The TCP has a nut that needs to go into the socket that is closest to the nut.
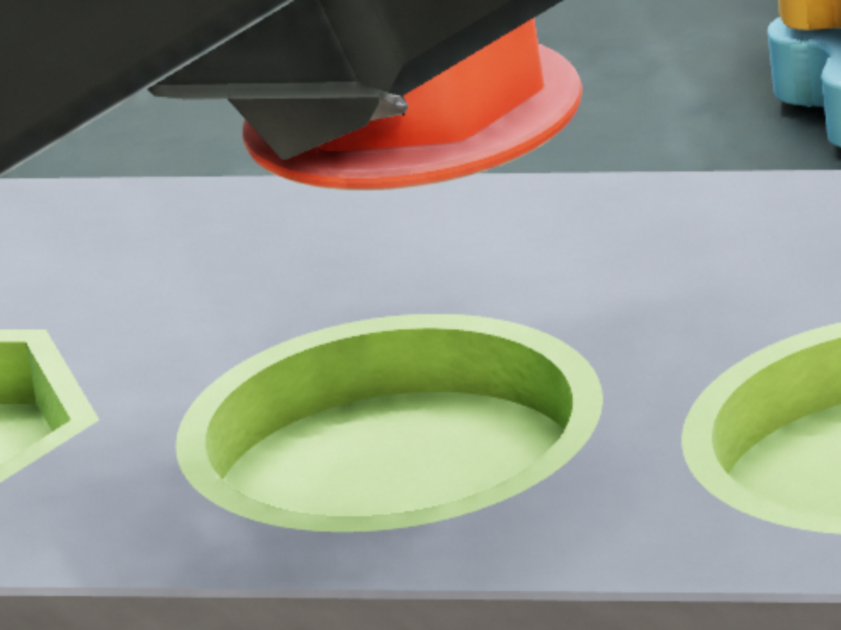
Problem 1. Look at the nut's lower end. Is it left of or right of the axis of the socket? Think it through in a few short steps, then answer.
Leading end at (413, 121), socket at (388, 420)
Gap along the axis ≈ 34.1 mm
Pushed straight in, it lands at (454, 411)
Its miss has a component of 66.5 px right
Scale that way ≈ 9.66 px/mm
Offset = 66.5 / 9.66 = 6.9 mm
So: Right
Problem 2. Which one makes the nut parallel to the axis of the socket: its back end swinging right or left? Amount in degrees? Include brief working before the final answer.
Leading end at (413, 121)
10 mm back along its center line: (399, 31)
If it were straight, that would be at (400, 33)
The difference has a component of 1.0 px left
At about 9.96 px/mm, that's 1.0 / 9.96 = 0.1 mm
Its back end leans asin(0.1 / 10) = 1° that way, so its leading end points right
So: Right, 1 degree
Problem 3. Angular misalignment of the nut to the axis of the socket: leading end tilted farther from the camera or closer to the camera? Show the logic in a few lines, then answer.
If it were straight, the nut would be seen about 63° from end-on
It's seen about 67° from end-on
Its back end leans 67 - 63 = 4° farther from the camera, so its leading end points closer to the camera
So: Closer
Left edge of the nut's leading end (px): (244, 148)
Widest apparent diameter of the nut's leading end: 342 px
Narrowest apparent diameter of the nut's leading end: 135 px
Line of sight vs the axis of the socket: 61 degrees
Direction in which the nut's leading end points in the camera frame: [0.16, 0.89, 0.43]
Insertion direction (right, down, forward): [0.15, 0.86, 0.48]
